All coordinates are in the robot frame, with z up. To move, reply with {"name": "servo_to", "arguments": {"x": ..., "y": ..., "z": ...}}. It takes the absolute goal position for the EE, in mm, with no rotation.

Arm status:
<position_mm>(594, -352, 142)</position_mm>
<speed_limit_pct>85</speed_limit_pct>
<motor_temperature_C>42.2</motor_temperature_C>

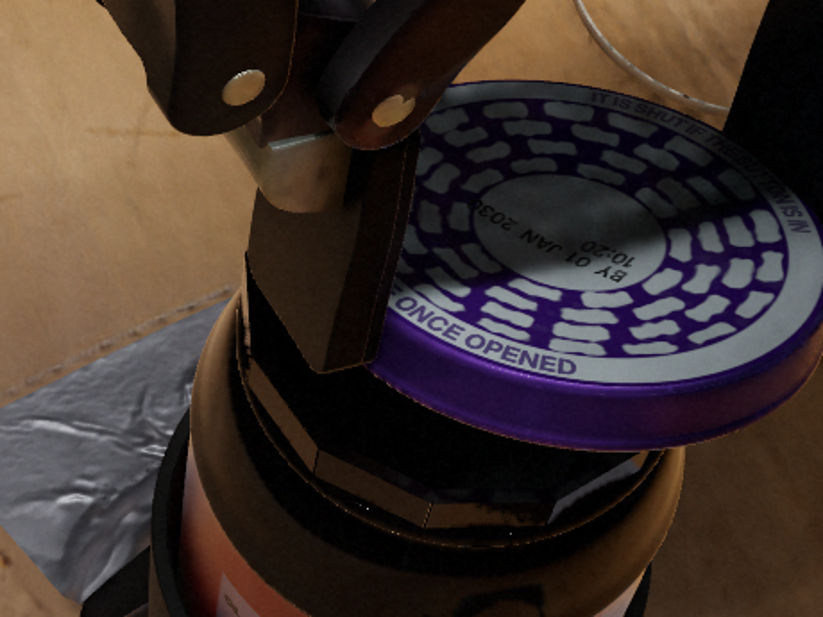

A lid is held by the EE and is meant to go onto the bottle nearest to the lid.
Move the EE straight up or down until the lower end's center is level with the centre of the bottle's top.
{"name": "servo_to", "arguments": {"x": 594, "y": -352, "z": 130}}

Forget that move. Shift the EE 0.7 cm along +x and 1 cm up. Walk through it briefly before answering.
Now at (594, -352, 142)
Move by (7, 0, 10)
x: 594 + 7 = 601
y: -352 + 0 = -352
z: 142 + 10 = 152
Answer: {"name": "servo_to", "arguments": {"x": 601, "y": -352, "z": 152}}
